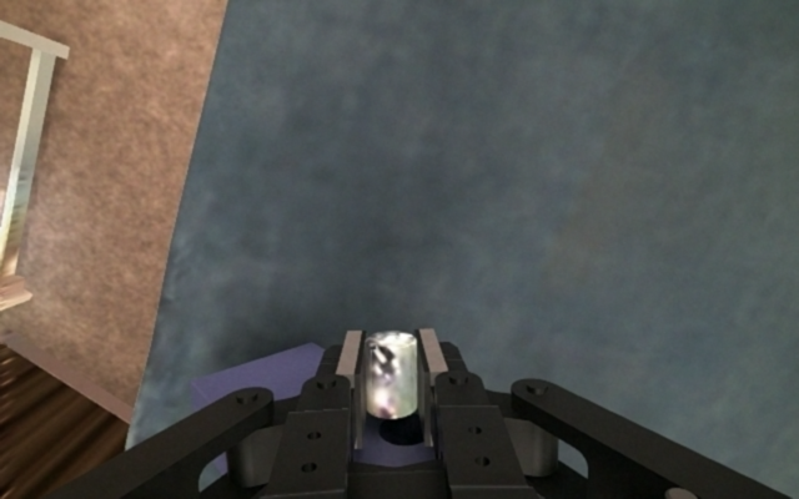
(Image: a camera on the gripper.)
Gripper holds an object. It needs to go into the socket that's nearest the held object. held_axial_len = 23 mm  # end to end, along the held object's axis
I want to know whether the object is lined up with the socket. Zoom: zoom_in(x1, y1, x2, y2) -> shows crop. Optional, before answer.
zoom_in(320, 300, 480, 460)
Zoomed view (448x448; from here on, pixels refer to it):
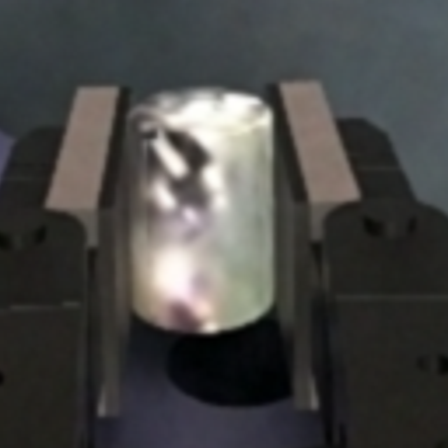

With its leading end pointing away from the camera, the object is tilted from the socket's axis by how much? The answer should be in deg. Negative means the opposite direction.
-4

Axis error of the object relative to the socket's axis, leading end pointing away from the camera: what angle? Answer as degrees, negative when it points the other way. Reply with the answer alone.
-4

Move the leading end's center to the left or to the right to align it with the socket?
Right

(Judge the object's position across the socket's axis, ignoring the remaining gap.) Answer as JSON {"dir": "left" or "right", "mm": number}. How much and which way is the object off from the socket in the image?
{"dir": "left", "mm": 5}

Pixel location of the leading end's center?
(203, 297)

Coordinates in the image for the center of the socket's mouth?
(243, 359)

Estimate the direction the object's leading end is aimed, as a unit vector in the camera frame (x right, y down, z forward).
[0.01, 0.99, 0.13]

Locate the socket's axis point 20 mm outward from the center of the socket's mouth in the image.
(242, 205)

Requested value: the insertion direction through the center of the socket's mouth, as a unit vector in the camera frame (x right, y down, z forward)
[0.01, 0.98, 0.20]

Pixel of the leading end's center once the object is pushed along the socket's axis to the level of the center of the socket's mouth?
(204, 360)
